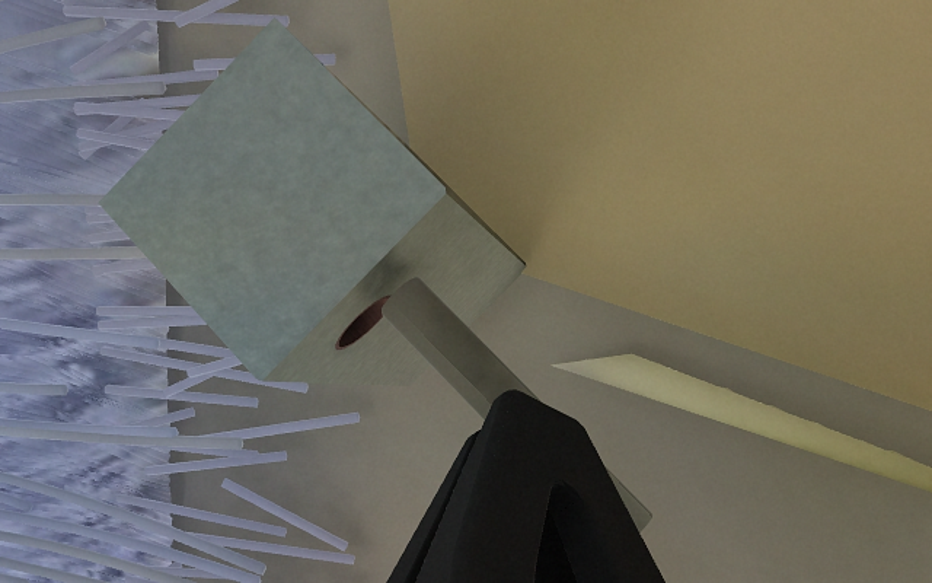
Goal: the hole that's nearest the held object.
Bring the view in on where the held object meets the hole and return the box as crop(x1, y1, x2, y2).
crop(210, 140, 510, 440)
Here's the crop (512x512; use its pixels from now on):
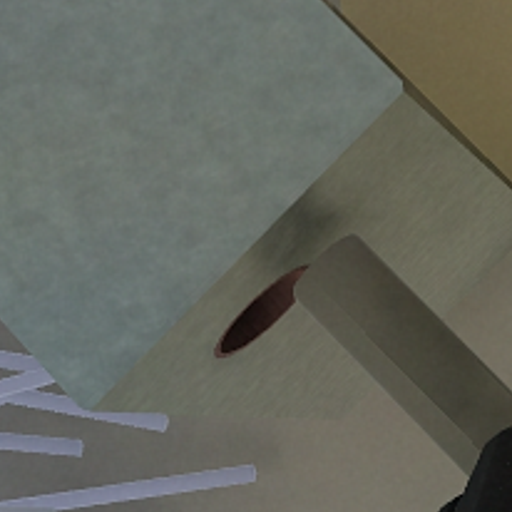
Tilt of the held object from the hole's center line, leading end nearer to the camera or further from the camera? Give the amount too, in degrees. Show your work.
Leading end at [323, 264]
20 mm back along its center line: [480, 423]
If it were straight, that would be at [478, 424]
The difference has a component of 0.7 px further from the camera
At about 1.41 px/mm, that's 0.7 / 1.41 = 0.5 mm
Its rear end leans asin(0.5 / 20) = 1° that way, so its leading end points nearer to the camera
=> 1° nearer
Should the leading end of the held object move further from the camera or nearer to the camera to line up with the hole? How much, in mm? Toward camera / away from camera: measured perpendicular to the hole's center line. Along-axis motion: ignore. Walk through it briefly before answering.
Leading end at [323, 264], hole at [264, 311]
Gap along the axis ≈ 2.0 mm
Pushed straight in, it lands at [308, 248]
Its miss has a component of 15.6 px nearer to the camera
Scale that way ≈ 2.76 px/mm
Offset = 15.6 / 2.76 = 5.7 mm
=> 5.7 mm further
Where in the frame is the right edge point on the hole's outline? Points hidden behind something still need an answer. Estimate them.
[307, 271]
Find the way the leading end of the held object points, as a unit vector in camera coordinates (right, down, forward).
[-0.70, -0.70, 0.18]
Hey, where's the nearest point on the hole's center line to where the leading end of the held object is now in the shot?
[278, 326]
